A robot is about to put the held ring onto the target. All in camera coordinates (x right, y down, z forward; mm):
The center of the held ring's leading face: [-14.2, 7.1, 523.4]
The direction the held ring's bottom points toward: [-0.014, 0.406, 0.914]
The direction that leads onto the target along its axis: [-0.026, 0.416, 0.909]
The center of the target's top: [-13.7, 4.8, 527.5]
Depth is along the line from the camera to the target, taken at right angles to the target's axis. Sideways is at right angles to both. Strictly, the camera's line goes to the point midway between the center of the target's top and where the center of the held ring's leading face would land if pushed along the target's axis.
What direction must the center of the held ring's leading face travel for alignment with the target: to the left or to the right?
right
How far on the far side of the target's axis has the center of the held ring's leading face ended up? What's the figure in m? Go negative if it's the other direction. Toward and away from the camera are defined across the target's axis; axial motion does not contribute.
-0.0038
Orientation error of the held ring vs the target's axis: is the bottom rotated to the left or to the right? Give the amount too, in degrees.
right, 0.7°
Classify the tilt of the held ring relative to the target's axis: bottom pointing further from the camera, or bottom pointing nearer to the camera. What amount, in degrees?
further, 0.7°
